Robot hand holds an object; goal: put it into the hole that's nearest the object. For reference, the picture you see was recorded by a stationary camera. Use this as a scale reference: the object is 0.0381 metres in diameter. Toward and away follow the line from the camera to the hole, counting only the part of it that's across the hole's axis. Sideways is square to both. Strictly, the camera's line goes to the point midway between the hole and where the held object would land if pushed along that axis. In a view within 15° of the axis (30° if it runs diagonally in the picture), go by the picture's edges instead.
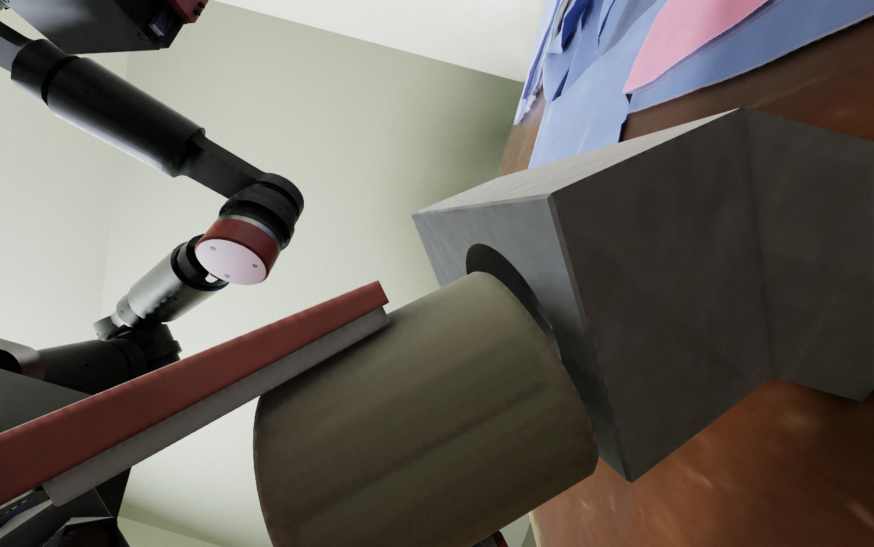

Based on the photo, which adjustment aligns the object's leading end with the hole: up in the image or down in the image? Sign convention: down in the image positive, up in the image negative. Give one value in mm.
-10.2
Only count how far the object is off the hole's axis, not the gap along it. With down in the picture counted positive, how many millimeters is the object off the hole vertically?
10.2 mm
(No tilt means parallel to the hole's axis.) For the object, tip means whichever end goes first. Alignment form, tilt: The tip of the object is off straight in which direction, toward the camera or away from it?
The tip is off straight by 6° toward the camera.
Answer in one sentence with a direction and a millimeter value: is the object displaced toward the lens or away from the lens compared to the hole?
It is displaced 17.0 mm toward the lens.
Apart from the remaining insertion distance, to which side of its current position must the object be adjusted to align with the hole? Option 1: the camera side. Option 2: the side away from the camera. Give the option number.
2
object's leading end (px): x=526, y=360
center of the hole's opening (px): x=505, y=314
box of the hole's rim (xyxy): [466, 243, 562, 387]
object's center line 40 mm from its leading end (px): x=325, y=468
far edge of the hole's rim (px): x=488, y=329
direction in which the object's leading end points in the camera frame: [0.90, -0.43, 0.11]
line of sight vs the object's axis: 77°
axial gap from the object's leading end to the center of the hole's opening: 7.5 mm
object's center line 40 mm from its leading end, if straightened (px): x=318, y=481
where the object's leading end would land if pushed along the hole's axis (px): x=558, y=341
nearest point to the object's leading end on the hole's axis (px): x=480, y=328
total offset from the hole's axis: 19.9 mm
